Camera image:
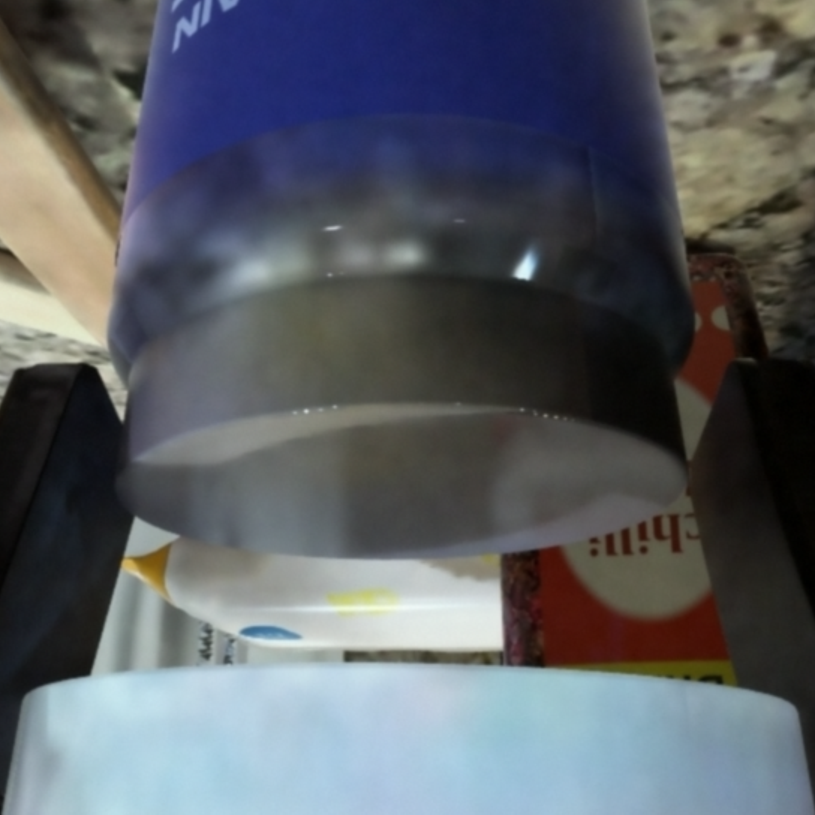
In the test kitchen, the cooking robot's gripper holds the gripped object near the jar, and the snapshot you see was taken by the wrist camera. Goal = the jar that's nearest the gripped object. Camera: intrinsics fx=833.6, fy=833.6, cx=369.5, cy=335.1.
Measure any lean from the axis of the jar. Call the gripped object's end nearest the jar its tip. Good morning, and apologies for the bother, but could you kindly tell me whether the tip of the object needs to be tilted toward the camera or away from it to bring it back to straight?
Toward
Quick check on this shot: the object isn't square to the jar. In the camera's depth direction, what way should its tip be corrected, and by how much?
Toward the camera, 3°
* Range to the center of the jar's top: 9.0 cm
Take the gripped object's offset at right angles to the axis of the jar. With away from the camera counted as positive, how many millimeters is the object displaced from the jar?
-2.9 mm
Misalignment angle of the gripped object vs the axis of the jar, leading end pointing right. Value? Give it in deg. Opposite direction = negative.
1
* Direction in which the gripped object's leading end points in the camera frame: [0.02, -0.87, 0.49]
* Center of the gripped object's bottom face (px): (402, 712)
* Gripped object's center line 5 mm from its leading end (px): (402, 773)
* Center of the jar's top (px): (399, 509)
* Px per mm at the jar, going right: 9.5
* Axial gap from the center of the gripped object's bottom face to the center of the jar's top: 19.6 mm
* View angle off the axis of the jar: 76°
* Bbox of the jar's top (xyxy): [113, 411, 690, 562]
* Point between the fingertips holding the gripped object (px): (405, 380)
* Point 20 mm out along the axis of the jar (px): (402, 717)
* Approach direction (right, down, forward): [0.00, -0.90, 0.44]
